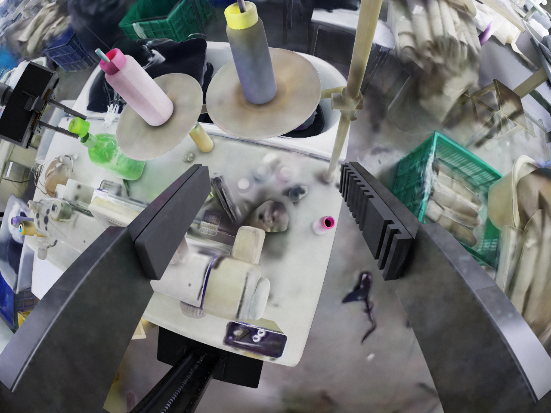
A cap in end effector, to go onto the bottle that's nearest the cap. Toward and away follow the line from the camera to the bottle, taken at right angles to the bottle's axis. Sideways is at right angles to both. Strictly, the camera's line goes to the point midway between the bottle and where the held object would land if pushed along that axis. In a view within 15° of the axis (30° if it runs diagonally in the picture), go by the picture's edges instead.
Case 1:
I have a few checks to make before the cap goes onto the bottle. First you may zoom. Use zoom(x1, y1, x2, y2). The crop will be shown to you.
zoom(40, 80, 140, 180)
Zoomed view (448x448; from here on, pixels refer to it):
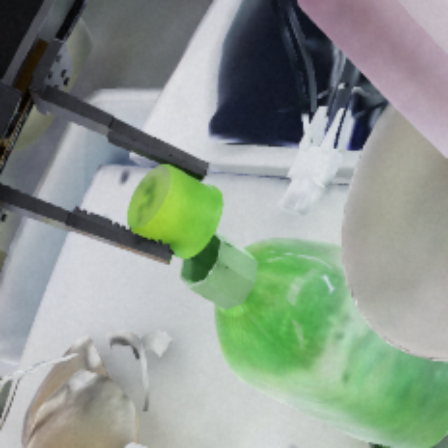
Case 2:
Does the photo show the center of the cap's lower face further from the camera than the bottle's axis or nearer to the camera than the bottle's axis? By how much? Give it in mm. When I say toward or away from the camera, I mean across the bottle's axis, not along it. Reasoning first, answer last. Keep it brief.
Leading end at (197, 222), bottle at (200, 258)
Gap along the axis ≈ 14.7 mm
Pushed straight on, it lands at (216, 234)
Its miss has a component of 2.4 px nearer to the camera
Scale that way ≈ 1.14 px/mm
Offset = 2.4 / 1.14 = 2.1 mm
So: nearer, 2.1 mm
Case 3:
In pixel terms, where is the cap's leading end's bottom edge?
(177, 257)
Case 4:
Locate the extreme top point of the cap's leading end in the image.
(218, 187)
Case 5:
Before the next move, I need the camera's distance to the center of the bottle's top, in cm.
57.1 cm
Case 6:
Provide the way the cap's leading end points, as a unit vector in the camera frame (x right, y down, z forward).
[0.04, 0.16, 0.99]
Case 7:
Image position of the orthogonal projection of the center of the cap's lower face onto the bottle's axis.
(181, 246)
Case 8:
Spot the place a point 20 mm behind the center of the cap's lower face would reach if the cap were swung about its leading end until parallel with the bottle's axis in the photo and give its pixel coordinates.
(170, 205)
